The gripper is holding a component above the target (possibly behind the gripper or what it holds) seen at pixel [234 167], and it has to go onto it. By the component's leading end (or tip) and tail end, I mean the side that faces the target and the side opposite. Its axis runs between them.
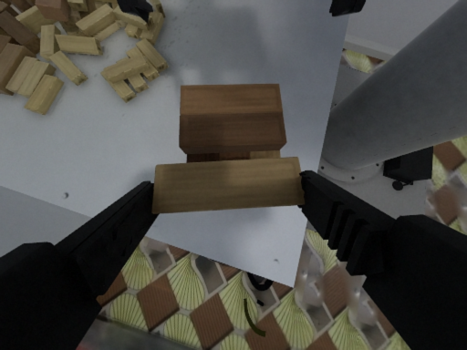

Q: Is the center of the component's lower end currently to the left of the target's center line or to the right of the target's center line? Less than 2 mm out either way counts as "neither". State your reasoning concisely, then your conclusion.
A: Leading end at (229, 188), target at (234, 167)
Gap along the axis ≈ 18.7 mm
Pushed straight on, it lands at (229, 191)
Its miss has a component of 5.4 px to the left
Scale that way ≈ 1.49 px/mm
Offset = 5.4 / 1.49 = 3.6 mm
Final answer: left
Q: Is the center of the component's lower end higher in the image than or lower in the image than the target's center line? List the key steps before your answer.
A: Leading end at (229, 188), target at (234, 167)
Gap along the axis ≈ 18.7 mm
Pushed straight on, it lands at (229, 191)
Its miss has a component of 23.3 px toward the bottom of the picture
Scale that way ≈ 1.47 px/mm
Offset = 23.3 / 1.47 = 15.9 mm
Final answer: lower
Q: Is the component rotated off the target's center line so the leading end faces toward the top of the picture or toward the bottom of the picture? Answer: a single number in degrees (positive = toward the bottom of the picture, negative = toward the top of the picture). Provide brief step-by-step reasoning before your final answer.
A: Leading end at (229, 188)
10 mm back along its center line: (228, 184)
If it were straight, that would be at (229, 186)
The difference has a component of 1.3 px toward the top of the picture
At about 2.15 px/mm, that's 1.3 / 2.15 = 0.6 mm
Its tail end leans asin(0.6 / 10) = 3° that way, so its leading end points toward the bottom of the picture
Final answer: 3
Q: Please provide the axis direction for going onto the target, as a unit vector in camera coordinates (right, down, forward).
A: [-0.04, 0.20, 0.98]
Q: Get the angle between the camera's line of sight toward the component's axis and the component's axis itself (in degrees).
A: 10
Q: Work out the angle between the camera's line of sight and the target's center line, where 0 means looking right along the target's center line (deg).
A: 14
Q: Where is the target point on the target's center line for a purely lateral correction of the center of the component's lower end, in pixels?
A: (236, 159)
